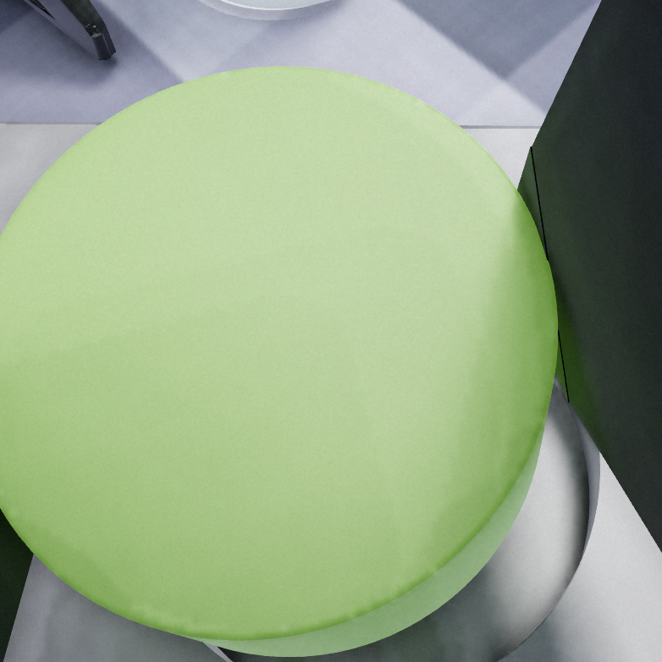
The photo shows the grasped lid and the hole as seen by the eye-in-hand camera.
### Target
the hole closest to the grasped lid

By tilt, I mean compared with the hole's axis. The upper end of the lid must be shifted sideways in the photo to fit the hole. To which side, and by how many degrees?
Right, 1.8°

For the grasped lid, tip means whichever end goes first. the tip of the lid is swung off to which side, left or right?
right

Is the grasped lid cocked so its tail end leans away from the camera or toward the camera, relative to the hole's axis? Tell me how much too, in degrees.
toward, 3.7°

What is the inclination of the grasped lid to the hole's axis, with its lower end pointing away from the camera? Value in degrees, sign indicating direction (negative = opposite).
3.7

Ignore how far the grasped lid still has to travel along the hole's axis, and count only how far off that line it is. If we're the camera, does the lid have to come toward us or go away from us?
toward us

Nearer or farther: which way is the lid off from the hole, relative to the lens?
Farther
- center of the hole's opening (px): [354, 445]
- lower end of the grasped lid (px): [290, 391]
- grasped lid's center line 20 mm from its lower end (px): [249, 321]
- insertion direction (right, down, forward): [0.18, 0.49, 0.85]
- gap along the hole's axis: 17 mm
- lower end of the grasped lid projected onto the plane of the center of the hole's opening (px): [314, 443]
